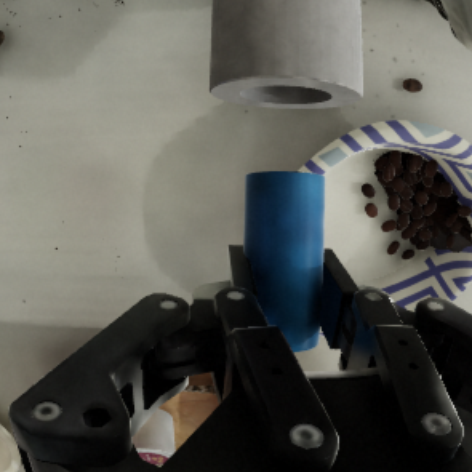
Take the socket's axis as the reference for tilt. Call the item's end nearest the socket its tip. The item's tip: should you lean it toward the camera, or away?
toward
